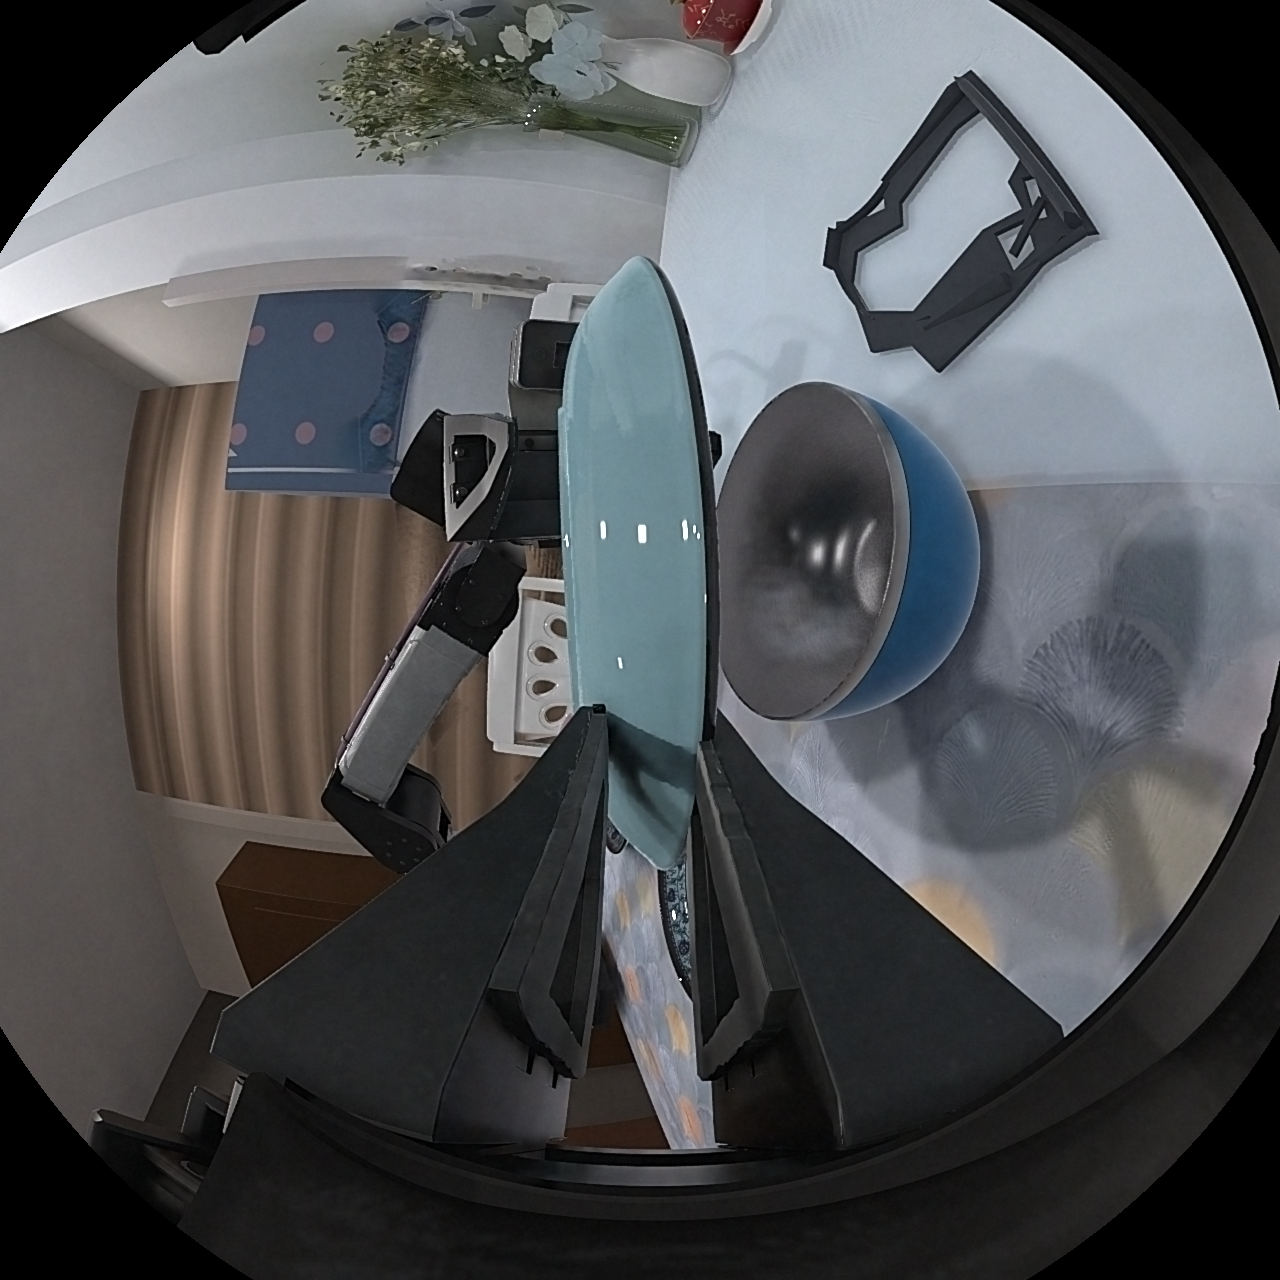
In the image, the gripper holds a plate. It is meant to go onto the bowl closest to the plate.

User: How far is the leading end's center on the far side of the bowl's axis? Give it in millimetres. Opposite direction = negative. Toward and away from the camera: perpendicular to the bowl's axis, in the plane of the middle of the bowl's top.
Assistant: -5.9
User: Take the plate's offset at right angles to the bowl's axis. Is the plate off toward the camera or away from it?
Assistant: toward
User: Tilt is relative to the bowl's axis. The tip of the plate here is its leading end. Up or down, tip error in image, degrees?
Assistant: Up 8.8°
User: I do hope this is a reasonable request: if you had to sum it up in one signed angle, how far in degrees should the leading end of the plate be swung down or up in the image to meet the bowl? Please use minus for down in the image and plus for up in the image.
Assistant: -8.8°
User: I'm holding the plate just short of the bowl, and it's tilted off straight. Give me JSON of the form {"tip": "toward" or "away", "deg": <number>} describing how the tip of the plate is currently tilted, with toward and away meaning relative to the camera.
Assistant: {"tip": "toward", "deg": 6.4}
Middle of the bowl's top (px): x=776, y=547
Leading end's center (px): x=632, y=564
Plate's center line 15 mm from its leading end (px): x=584, y=566
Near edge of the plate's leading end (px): x=723, y=610
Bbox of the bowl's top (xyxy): [707, 380, 896, 721]
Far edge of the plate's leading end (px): x=605, y=551
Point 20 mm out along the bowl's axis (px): x=726, y=539
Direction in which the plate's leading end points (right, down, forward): [0.99, -0.07, 0.15]
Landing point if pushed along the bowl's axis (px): x=780, y=581
